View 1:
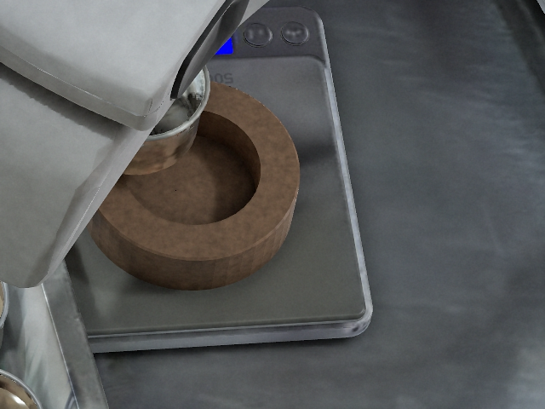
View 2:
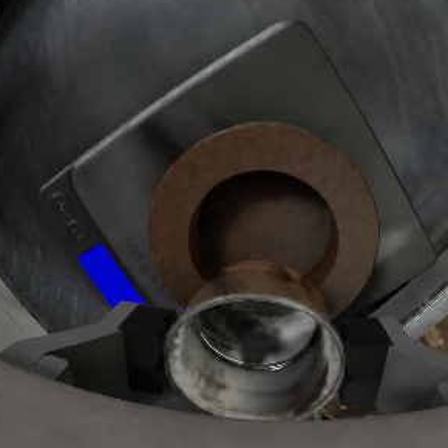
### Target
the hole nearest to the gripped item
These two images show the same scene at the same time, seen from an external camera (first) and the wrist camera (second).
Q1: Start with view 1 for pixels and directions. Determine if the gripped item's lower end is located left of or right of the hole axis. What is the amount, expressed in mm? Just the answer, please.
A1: Left, 19 mm
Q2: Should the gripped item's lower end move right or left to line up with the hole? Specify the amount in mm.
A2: Right, 19 mm
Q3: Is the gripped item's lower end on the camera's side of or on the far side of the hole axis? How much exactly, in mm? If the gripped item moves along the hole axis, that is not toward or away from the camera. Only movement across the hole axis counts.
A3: Far side, 9 mm
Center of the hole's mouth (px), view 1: x=191, y=165
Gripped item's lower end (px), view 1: x=133, y=123
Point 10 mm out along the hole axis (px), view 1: x=194, y=147
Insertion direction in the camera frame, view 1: [-0.11, 0.54, 0.84]
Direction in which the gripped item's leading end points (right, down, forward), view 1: [-0.12, 0.52, 0.84]
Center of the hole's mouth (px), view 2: x=262, y=245
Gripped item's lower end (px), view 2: x=256, y=318
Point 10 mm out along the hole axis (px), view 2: x=261, y=259
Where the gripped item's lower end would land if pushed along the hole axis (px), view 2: x=257, y=308
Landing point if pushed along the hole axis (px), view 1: x=132, y=134
